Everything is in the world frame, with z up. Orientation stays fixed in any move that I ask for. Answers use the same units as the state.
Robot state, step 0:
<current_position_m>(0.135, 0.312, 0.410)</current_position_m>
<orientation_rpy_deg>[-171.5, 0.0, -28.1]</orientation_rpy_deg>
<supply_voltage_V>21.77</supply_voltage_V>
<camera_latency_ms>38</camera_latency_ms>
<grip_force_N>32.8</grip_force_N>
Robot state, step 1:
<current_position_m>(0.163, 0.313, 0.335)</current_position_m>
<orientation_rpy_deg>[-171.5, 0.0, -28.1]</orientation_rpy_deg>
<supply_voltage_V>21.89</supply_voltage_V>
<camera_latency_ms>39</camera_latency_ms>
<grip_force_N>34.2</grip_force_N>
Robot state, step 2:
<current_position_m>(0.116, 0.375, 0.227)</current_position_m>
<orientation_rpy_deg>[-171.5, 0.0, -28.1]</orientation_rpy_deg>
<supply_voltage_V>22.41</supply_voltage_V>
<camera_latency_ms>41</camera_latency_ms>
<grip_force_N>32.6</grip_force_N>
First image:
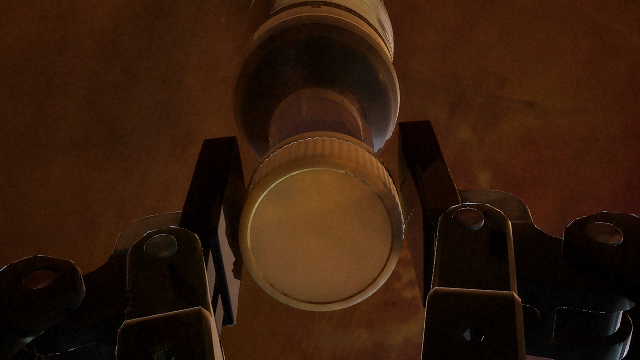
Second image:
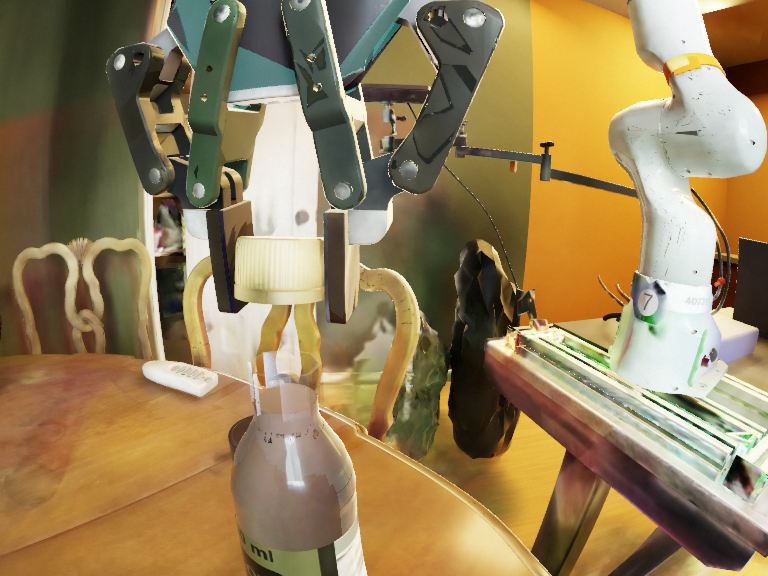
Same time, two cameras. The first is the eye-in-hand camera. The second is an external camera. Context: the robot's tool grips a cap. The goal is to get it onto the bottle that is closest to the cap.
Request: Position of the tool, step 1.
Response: (0.163, 0.313, 0.335)
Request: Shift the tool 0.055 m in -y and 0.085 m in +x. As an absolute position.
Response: (0.201, 0.320, 0.227)
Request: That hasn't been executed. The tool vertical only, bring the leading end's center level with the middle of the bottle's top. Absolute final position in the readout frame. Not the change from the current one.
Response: (0.116, 0.375, 0.202)
